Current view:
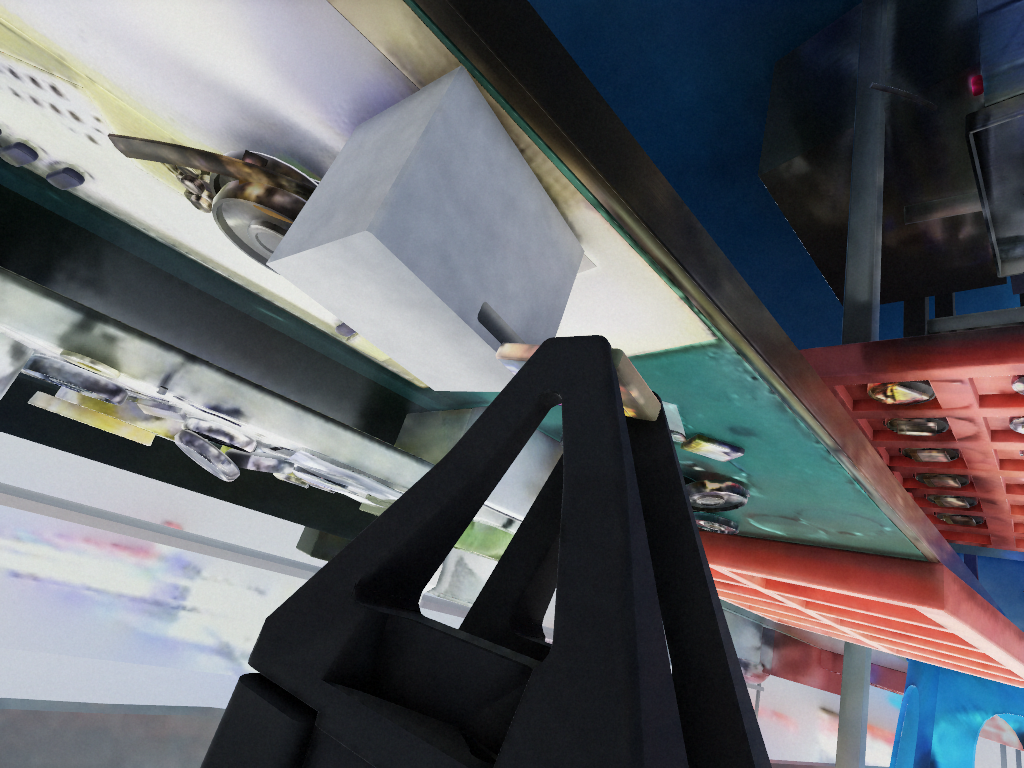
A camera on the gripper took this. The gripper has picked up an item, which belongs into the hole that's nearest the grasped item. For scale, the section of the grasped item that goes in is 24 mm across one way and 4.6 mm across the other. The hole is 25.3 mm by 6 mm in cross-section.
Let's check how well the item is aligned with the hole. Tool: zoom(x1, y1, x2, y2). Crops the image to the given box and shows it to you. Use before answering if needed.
zoom(450, 220, 710, 480)
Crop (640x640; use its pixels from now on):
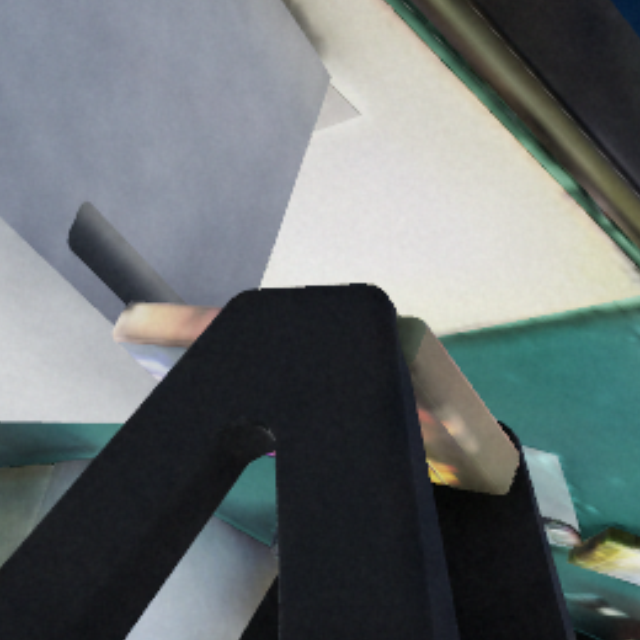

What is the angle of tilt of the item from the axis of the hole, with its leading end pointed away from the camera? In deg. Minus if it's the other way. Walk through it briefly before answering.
If it were straight, the item would be seen about 52° from end-on
It's seen about 49° from end-on
Its rear end leans 52 - 49 = 3° nearer to the camera, so its leading end points further from the camera
Final answer: 3

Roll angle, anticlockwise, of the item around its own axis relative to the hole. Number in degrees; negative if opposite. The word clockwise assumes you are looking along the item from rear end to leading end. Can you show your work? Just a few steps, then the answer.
Across its leading end, its midline runs from [170, 398] to [187, 361]
Matched to the hole, that would run from [170, 398] to [187, 361]
So it's rolled about 0°
Final answer: 0

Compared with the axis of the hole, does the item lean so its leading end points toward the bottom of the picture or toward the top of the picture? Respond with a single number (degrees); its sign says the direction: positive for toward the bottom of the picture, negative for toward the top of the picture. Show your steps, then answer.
Leading end at [178, 380]
30 mm back along its center line: [435, 408]
If it were straight, that would be at [445, 376]
The difference has a component of 30.7 px toward the bottom of the picture
At about 11.31 px/mm, that's 30.7 / 11.31 = 2.7 mm
Its rear end leans asin(2.7 / 30) = 5° that way, so its leading end points toward the top of the picture
Final answer: -5

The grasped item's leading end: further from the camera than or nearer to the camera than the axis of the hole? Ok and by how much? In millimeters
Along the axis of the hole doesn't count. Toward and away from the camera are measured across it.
2.4 mm nearer

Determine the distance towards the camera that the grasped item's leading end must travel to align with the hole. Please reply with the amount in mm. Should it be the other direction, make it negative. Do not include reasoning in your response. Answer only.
-2.4

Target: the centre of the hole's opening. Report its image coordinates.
[143, 289]

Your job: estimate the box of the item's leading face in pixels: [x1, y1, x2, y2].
[104, 297, 243, 453]

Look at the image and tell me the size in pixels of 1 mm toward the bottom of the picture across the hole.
9.2

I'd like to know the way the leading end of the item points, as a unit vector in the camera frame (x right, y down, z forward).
[-0.74, -0.10, 0.67]

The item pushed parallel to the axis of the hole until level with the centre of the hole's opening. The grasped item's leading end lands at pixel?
[133, 380]

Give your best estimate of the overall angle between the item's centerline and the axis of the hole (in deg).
6
